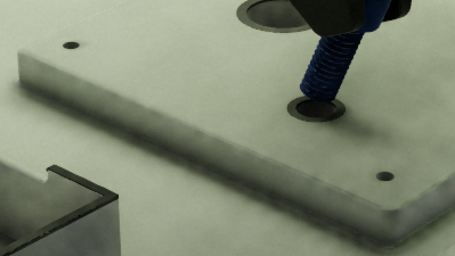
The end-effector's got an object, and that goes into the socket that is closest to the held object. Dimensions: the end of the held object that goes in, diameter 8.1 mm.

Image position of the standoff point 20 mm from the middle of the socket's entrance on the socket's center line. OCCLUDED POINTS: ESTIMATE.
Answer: (317, 23)
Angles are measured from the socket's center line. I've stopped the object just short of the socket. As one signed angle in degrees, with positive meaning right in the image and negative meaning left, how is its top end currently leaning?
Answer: 20°
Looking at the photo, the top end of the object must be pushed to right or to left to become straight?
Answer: left
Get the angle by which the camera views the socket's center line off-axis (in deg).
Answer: 62
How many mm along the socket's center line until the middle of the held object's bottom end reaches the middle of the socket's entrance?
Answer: 4 mm
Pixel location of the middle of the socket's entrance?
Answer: (316, 108)
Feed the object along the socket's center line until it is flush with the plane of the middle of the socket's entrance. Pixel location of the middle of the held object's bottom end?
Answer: (316, 107)
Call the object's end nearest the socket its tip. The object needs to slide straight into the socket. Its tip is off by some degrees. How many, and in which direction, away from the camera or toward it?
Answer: 5 degrees, away from the camera.
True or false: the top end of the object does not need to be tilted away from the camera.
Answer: False
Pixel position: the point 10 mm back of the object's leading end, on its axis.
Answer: (333, 55)
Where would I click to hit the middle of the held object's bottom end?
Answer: (317, 92)
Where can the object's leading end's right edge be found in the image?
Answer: (335, 98)
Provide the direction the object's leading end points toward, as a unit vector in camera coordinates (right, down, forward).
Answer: [-0.37, 0.76, 0.54]
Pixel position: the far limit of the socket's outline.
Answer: (316, 98)
